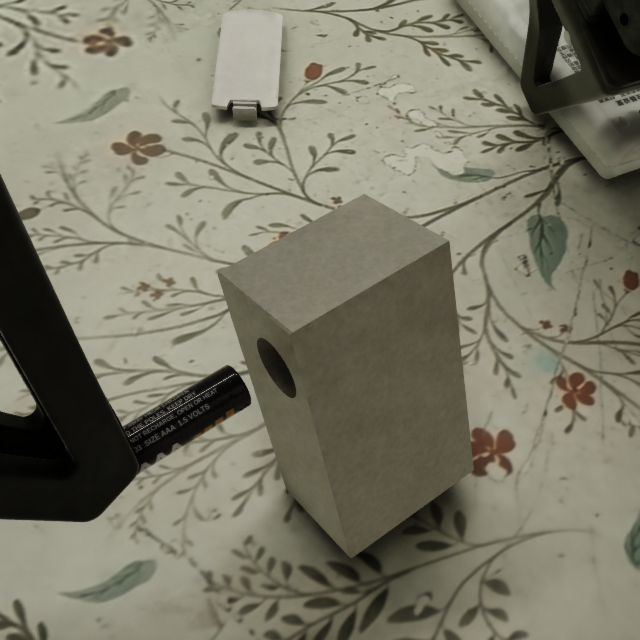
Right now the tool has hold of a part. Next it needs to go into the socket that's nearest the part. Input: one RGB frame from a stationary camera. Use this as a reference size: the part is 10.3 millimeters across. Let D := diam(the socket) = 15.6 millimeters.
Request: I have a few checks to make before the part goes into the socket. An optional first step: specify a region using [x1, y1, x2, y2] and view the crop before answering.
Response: [100, 270, 380, 550]
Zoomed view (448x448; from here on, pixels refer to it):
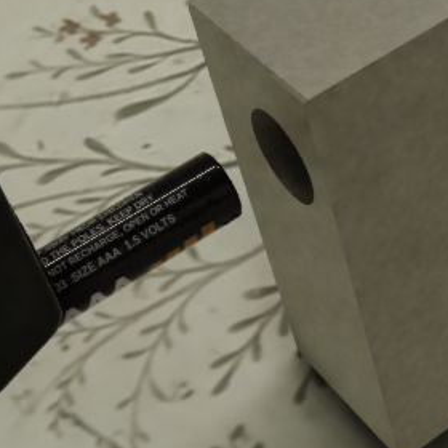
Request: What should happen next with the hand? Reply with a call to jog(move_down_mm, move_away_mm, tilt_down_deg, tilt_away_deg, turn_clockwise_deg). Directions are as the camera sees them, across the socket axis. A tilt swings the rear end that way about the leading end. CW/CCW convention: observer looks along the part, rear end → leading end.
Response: jog(1.1, 1.1, 0, 0, 0)
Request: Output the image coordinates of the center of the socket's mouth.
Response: (282, 156)
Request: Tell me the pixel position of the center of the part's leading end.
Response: (225, 181)
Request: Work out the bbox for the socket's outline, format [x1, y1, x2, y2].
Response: [251, 108, 314, 204]
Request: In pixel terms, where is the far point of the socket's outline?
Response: (268, 164)
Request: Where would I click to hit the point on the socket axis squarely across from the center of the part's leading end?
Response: (227, 189)
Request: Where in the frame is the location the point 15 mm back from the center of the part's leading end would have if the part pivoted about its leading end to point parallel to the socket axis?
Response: (130, 237)
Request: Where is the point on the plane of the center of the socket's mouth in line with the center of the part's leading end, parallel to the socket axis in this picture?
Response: (279, 148)
